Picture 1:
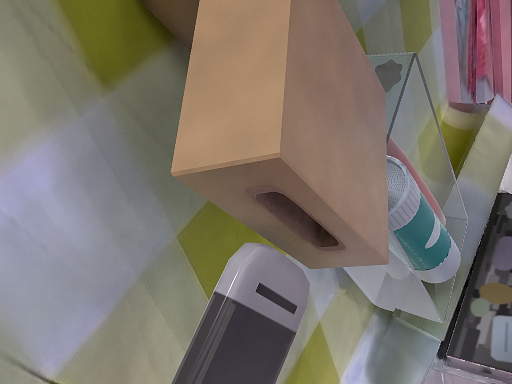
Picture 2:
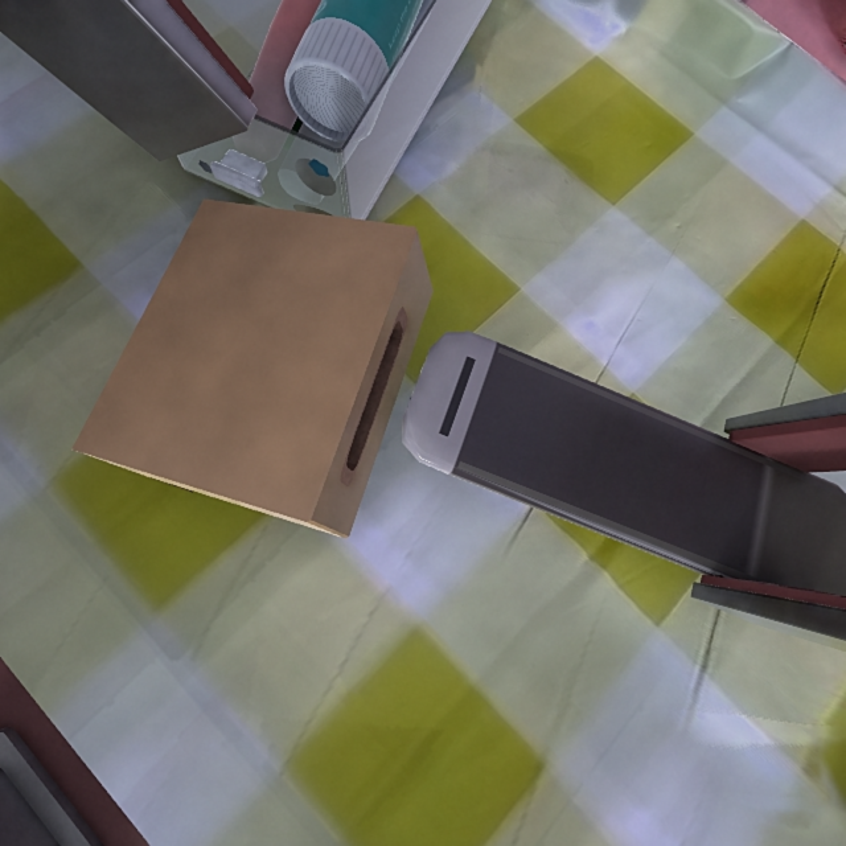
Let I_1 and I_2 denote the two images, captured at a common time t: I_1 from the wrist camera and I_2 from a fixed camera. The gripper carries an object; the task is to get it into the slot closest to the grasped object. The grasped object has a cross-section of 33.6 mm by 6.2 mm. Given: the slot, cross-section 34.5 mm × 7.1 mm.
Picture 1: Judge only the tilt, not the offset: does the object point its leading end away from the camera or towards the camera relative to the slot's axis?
towards
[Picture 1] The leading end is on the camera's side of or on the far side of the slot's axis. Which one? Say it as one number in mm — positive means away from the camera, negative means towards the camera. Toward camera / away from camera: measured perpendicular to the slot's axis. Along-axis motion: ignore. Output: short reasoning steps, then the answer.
Picture 1: leading end at [283, 257], slot at [301, 222]
Picture 2: leading end at [416, 383], slot at [376, 393]
Let g be the gap along the axis, d the offset away from picture 1's camera, and s the offset to the right in picture 1
s ≈ -3.6 mm
In picture 1 it looks 8.5 mm out along the axis: 0.94 g + 0.35 d + 0.01 s = 8.5
In picture 2 it looks -4.3 mm across the axis (down is positive): -0.7 d - 0.71 s = -4.3
Solving: g = 5.4 mm, d = 9.8 mm
Answer: +9.8
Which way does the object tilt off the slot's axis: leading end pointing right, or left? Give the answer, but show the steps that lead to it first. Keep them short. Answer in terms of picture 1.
Leading end at [283, 257]
20 mm back along its center line: [248, 337]
If it were straight, that would be at [278, 344]
The difference has a component of 30.2 px left
At about 4.46 px/mm, that's 30.2 / 4.46 = 6.8 mm
Its tail end leans asin(6.8 / 20) = 20° that way, so its leading end points right
Answer: right
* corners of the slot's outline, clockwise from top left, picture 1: [249, 195], [281, 190], [343, 245], [316, 247]
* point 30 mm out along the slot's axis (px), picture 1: [294, 363]
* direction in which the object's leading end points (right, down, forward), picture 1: [0.41, -0.88, 0.24]
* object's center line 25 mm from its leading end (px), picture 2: [515, 423]
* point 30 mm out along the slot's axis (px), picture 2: [514, 424]
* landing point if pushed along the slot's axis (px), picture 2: [394, 378]
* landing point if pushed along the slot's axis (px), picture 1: [285, 236]
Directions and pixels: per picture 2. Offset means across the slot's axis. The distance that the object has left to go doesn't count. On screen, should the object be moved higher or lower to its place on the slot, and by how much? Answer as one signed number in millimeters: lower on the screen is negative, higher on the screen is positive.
-4.2 mm
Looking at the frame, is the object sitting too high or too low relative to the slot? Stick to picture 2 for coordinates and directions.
Too high
